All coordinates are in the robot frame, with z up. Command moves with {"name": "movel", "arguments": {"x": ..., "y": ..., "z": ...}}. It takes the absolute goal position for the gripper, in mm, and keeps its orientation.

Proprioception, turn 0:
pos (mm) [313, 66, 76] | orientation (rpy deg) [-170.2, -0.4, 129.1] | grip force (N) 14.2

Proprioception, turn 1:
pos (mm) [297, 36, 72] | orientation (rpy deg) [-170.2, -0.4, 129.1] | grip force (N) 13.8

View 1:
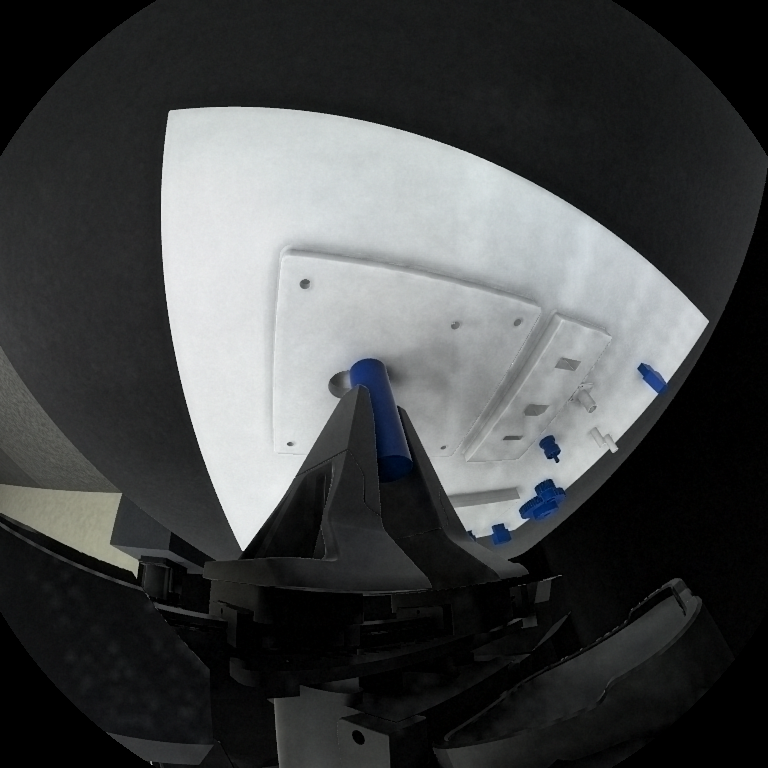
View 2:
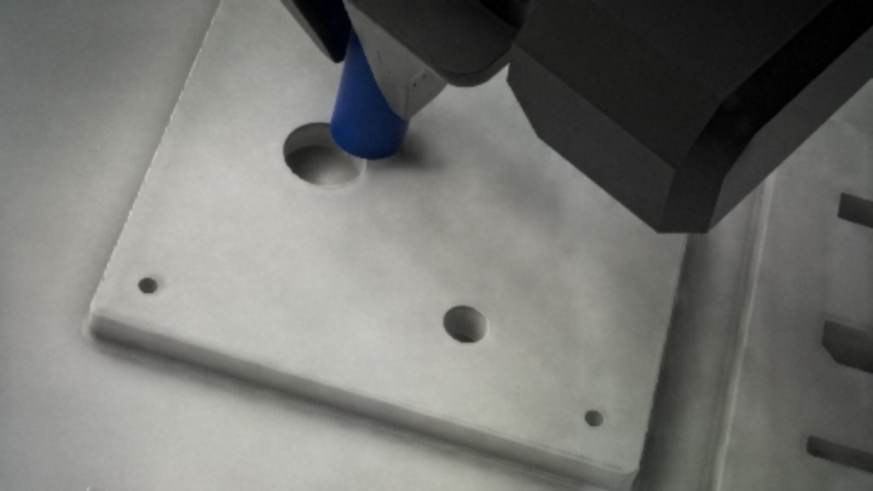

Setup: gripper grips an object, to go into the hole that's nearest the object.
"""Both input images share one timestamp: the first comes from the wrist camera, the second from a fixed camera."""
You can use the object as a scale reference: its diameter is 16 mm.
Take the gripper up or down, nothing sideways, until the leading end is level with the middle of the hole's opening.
{"name": "movel", "arguments": {"x": 297, "y": 36, "z": 72}}
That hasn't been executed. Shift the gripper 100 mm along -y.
{"name": "movel", "arguments": {"x": 297, "y": -64, "z": 72}}
